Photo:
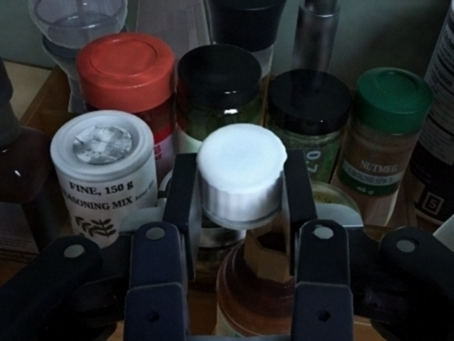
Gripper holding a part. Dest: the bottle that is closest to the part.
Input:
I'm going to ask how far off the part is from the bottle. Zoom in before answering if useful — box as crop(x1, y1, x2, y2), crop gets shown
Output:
crop(100, 50, 380, 330)
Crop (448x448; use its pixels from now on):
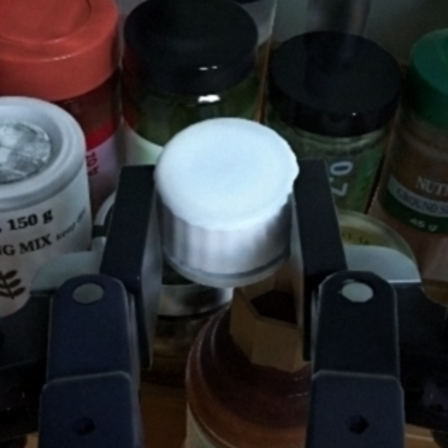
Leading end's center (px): (227, 226)
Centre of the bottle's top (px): (288, 283)
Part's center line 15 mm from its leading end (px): (225, 181)
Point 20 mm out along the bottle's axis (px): (298, 222)
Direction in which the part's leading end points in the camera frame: [0.04, 0.61, 0.79]
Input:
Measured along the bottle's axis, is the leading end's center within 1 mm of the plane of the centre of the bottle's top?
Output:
No
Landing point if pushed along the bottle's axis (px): (223, 276)
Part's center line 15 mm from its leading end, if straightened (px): (230, 175)
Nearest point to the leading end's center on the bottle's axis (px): (296, 234)
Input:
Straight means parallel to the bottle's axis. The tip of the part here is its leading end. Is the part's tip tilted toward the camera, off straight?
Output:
No.
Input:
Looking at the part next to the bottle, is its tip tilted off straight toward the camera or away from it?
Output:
Its tip is tilted off away from the camera.
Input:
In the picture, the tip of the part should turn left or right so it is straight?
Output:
left
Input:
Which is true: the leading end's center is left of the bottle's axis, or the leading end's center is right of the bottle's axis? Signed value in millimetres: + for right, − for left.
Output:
-14
